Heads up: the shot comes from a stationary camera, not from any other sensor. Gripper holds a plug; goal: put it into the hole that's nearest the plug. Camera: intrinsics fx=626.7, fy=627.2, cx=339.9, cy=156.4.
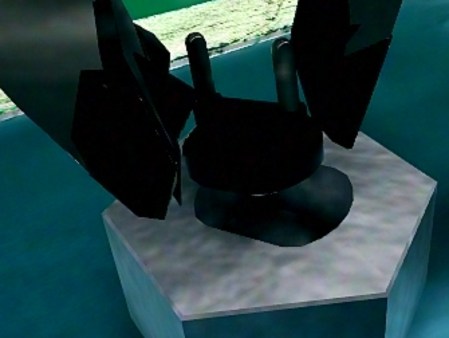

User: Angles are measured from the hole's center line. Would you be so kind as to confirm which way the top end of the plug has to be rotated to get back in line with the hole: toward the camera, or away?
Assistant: Toward

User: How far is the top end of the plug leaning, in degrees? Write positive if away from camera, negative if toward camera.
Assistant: +6°

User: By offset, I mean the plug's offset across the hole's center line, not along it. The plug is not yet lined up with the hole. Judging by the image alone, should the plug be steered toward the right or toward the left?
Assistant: Toward the right

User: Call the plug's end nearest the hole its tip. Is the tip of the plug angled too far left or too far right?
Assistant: Too far right

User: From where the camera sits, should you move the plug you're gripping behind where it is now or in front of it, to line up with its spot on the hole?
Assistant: In front

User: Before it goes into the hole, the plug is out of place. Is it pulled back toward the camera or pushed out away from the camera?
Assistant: Pushed out

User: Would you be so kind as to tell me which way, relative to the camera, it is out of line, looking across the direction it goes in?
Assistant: Away from the camera
